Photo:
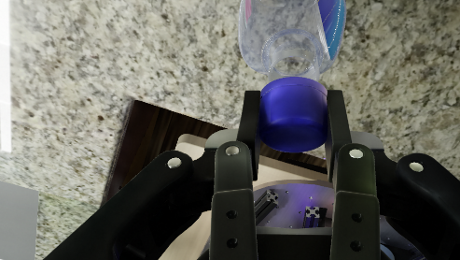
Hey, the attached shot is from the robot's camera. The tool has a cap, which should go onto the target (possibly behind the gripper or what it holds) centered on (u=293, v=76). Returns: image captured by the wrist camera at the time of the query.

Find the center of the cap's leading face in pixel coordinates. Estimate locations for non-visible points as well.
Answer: (293, 97)

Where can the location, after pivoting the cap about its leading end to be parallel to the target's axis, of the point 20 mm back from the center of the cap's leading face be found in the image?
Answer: (295, 125)

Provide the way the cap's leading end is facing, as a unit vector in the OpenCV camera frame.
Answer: [0.03, -0.84, 0.54]

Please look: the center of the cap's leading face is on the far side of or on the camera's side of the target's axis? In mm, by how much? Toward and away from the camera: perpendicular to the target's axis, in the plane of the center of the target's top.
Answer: far side, 0.1 mm

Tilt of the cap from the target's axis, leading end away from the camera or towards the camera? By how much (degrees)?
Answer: towards, 20°

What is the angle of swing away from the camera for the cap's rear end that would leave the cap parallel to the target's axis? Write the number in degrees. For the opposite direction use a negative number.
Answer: -20

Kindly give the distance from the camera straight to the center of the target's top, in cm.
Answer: 18.2 cm

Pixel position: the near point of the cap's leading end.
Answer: (292, 76)

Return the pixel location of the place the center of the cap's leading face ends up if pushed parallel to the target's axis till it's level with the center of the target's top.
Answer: (293, 76)

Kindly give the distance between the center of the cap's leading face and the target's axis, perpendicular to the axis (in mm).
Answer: 0.4 mm
